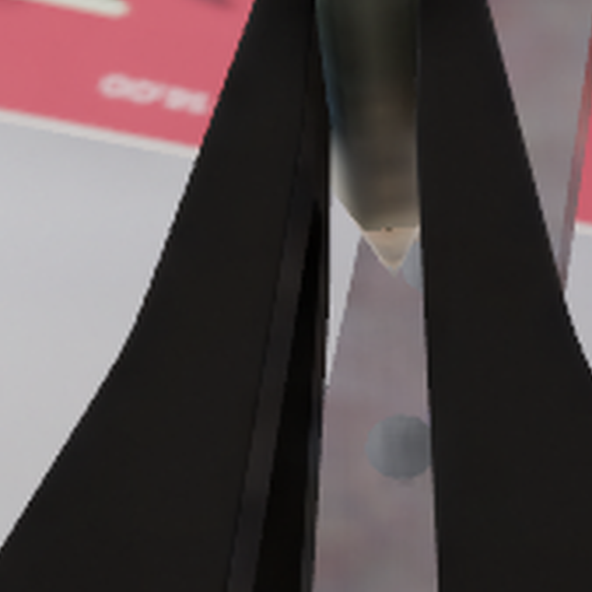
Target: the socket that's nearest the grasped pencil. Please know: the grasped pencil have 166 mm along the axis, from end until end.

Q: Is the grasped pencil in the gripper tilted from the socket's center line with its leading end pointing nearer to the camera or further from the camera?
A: further

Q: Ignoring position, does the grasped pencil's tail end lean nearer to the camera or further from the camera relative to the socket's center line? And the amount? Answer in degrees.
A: 6 degrees nearer

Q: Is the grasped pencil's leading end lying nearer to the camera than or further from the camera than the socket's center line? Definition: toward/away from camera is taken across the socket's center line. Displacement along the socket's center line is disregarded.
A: further

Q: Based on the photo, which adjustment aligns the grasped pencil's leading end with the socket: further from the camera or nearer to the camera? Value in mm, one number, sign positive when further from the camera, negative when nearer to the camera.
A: -5.5

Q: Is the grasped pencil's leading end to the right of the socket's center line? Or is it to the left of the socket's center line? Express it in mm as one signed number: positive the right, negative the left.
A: 0.5

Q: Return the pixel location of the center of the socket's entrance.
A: [401, 446]

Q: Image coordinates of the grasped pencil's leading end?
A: [394, 278]

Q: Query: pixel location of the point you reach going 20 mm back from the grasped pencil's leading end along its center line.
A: [384, 161]

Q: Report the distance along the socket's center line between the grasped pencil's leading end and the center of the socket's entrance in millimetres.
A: 19.2 mm

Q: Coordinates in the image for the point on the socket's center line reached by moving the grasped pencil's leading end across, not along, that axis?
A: [393, 335]

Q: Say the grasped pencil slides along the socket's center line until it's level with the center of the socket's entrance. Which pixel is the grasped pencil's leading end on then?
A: [402, 391]
